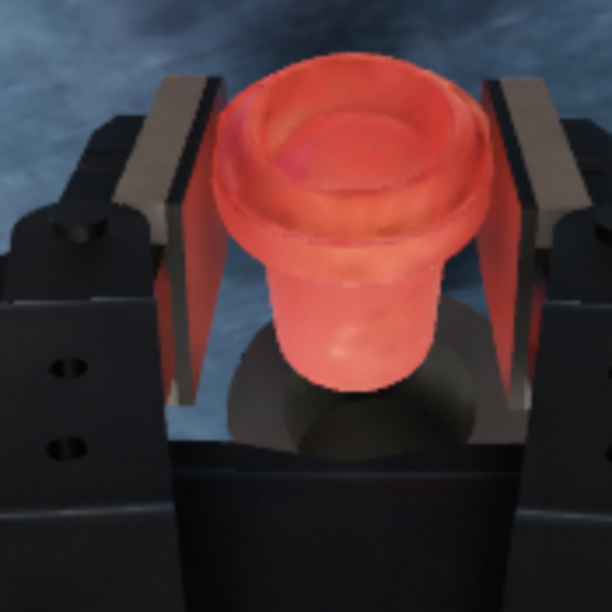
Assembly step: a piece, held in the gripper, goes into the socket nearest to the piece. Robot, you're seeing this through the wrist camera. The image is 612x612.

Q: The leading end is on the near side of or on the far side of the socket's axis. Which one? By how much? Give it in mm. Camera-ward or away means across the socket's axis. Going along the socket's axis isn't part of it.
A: 0 mm
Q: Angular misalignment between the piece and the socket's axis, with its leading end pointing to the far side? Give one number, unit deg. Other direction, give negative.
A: -9
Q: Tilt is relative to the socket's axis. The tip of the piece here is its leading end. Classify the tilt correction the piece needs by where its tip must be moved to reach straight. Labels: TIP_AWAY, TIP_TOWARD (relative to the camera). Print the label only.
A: TIP_AWAY
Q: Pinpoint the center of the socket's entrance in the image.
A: [379, 403]
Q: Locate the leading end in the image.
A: [355, 339]
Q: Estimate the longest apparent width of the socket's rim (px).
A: 194
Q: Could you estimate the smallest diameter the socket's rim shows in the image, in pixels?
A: 165
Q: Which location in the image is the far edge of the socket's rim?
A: [378, 322]
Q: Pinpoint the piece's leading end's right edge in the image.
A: [431, 338]
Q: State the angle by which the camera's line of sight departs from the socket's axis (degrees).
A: 29
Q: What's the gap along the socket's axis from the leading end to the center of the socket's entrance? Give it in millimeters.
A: 17 mm
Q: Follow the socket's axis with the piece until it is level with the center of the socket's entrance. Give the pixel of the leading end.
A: [356, 404]
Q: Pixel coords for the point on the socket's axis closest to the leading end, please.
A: [380, 337]
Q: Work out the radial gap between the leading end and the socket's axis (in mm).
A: 3
